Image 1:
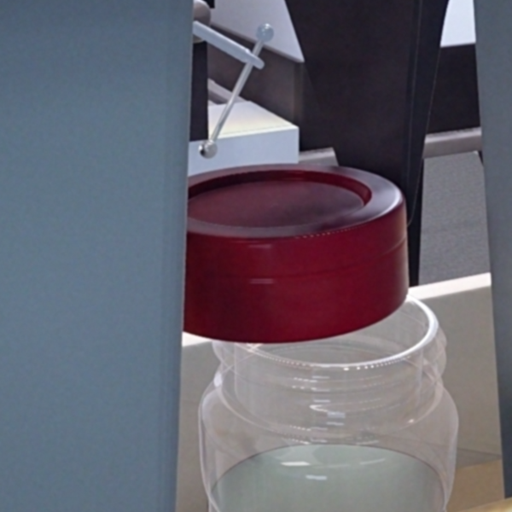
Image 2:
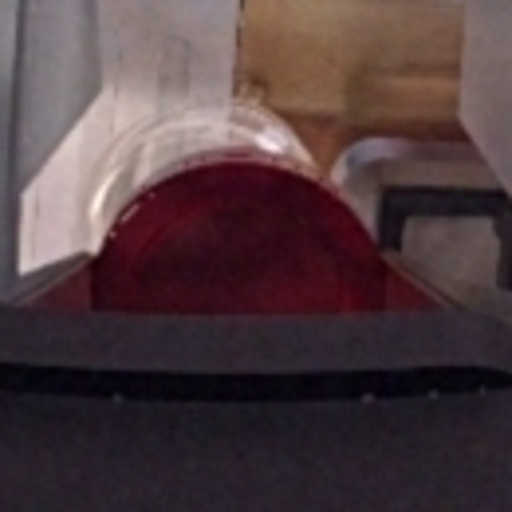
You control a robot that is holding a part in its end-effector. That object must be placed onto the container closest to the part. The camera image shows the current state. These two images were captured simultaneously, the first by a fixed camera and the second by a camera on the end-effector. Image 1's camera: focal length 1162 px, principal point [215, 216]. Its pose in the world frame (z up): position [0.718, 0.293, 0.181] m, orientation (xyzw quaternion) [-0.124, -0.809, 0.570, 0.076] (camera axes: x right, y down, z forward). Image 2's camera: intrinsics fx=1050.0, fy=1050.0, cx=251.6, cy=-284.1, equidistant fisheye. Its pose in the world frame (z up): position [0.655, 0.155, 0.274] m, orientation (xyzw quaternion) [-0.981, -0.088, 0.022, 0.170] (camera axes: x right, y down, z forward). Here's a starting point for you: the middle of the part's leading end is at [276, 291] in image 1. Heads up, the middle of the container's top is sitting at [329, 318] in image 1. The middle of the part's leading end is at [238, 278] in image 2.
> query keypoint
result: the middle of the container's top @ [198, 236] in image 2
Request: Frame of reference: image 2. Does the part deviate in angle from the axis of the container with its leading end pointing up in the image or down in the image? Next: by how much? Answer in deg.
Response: 3 degrees up

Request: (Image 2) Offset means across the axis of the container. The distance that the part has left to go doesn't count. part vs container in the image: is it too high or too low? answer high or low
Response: low

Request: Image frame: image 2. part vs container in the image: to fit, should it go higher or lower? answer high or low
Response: high

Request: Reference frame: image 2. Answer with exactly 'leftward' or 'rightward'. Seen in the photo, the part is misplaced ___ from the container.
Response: rightward

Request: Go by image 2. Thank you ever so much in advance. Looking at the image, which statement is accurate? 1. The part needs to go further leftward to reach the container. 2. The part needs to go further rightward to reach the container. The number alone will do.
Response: 1

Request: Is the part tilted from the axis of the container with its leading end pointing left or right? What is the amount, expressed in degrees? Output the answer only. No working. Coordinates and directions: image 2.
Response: 1 degree left
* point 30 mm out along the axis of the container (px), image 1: [332, 148]
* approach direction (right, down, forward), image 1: [0.02, 0.94, 0.34]
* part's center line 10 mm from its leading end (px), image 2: [238, 293]
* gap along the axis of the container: 4.1 mm
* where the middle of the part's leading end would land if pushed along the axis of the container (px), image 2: [239, 274]
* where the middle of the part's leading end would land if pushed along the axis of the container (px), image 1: [276, 313]
